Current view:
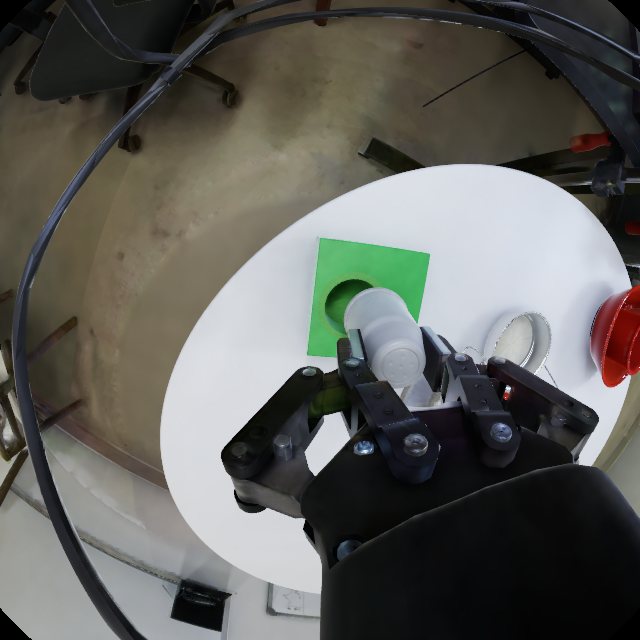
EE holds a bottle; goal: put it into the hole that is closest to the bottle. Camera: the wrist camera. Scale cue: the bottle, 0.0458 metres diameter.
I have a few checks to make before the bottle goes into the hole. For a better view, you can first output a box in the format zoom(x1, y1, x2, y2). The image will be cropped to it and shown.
zoom(290, 240, 480, 430)
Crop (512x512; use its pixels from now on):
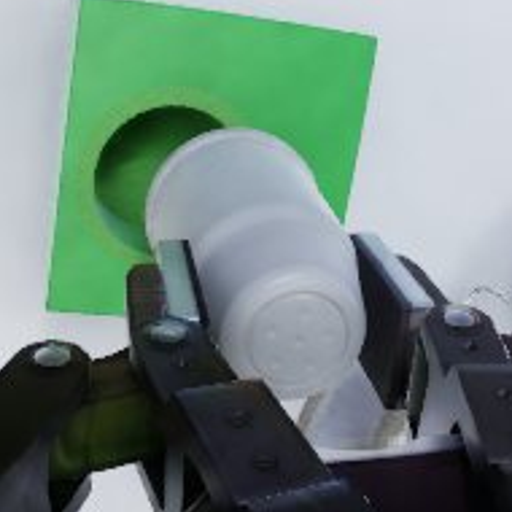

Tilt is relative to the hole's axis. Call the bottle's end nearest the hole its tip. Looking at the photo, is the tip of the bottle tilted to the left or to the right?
To the right.

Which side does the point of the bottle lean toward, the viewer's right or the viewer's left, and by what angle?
The viewer's right, 5°

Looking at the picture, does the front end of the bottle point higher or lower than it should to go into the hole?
higher

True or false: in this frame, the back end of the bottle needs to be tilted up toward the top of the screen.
True
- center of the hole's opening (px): [171, 183]
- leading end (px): [231, 212]
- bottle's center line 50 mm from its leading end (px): [272, 291]
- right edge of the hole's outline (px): [247, 181]
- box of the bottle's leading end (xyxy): [145, 126, 315, 292]
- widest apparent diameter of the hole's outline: 156 px
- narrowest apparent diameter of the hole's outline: 148 px
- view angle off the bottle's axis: 21 deg

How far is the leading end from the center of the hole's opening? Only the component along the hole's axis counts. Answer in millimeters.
Hard to tell from this far: roughly 16 to 41 mm. A closer look would help.
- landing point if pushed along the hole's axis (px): [204, 179]
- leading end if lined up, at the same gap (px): [194, 216]
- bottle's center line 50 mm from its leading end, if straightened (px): [292, 285]
